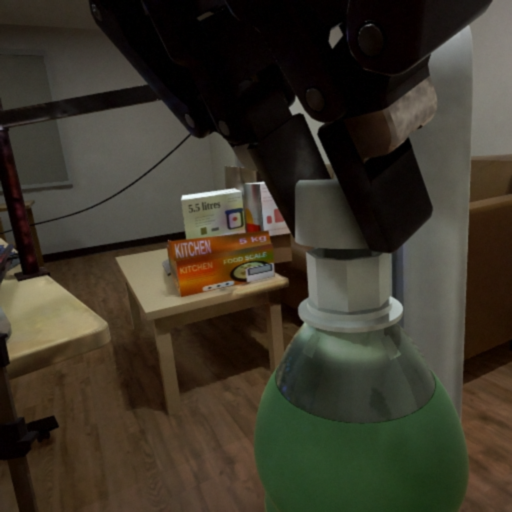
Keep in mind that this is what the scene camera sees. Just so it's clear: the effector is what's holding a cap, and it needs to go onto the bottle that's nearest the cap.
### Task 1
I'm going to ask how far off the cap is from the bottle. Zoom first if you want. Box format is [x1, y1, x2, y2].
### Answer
[260, 140, 430, 310]
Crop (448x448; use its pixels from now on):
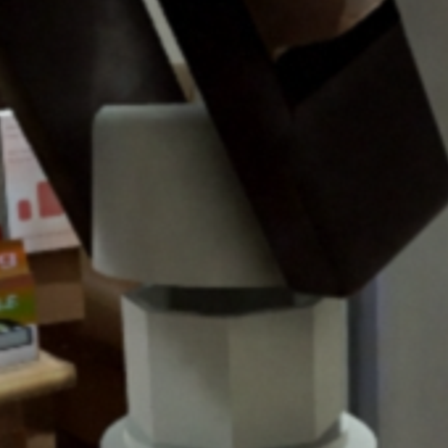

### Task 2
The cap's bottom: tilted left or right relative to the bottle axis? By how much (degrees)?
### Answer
Left, 3.0 degrees

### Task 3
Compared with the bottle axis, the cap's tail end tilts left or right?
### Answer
Right

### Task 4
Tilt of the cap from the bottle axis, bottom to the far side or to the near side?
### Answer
Near side

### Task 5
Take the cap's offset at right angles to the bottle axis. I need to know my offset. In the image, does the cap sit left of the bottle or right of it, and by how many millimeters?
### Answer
Left of it, 1 mm

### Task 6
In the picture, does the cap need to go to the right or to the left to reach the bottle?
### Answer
It needs to go to the right.

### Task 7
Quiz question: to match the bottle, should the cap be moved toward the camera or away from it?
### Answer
Toward it
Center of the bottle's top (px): (227, 289)
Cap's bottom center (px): (219, 266)
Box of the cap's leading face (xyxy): [92, 249, 352, 287]
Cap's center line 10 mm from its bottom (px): (221, 181)
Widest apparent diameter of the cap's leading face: 260 px
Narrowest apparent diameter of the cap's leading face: 38 px
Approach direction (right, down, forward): [0.09, 0.97, 0.24]
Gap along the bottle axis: 2 mm
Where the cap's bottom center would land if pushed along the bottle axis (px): (219, 282)
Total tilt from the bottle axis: 5.0 degrees
